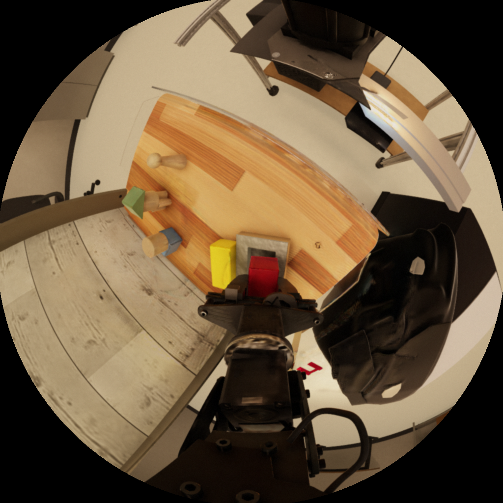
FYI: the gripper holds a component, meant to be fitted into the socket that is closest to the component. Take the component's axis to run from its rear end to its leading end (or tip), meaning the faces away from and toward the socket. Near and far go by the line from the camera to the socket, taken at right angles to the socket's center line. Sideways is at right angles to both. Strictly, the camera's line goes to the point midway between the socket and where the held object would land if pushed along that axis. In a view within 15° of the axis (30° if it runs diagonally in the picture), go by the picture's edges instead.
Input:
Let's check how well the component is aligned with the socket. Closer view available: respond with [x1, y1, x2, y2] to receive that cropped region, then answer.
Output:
[230, 210, 340, 320]
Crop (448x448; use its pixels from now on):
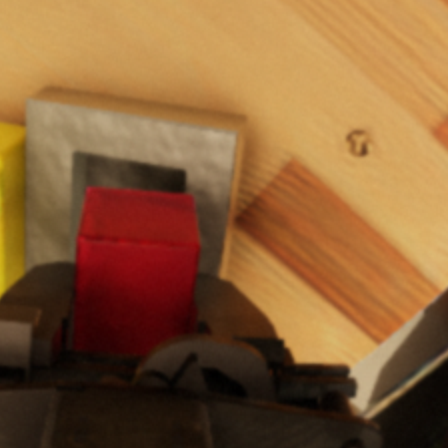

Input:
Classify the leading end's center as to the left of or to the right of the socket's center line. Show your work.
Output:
Leading end at (131, 286), socket at (121, 262)
Gap along the axis ≈ 9.5 mm
Pushed straight in, it lands at (141, 271)
Its miss has a component of 21.5 px to the right
Scale that way ≈ 3.35 px/mm
Offset = 21.5 / 3.35 = 6.4 mm
Final answer: right

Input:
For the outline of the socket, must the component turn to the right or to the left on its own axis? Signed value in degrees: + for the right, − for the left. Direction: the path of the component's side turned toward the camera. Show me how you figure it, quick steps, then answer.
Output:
Across its leading end, its midline runs from (81, 282) to (182, 290)
Matched to the socket, that would run from (81, 282) to (182, 290)
So it's rolled about 0°
Final answer: 0

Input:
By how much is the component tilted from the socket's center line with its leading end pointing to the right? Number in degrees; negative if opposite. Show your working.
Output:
Leading end at (131, 286)
20 mm back along its center line: (129, 326)
If it were straight, that would be at (109, 323)
The difference has a component of 18.9 px to the right
At about 3.8 px/mm, that's 18.9 / 3.8 = 5.0 mm
Its rear end leans asin(5.0 / 20) = 14° that way, so its leading end points to the left
Final answer: -14
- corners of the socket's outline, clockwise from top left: (72, 150), (187, 170), (165, 362), (66, 338)
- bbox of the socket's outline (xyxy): [66, 150, 187, 362]
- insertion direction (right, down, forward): [0.35, -0.34, 0.87]
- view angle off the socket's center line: 33°
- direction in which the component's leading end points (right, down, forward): [0.08, -0.37, 0.93]
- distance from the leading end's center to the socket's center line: 6.5 mm
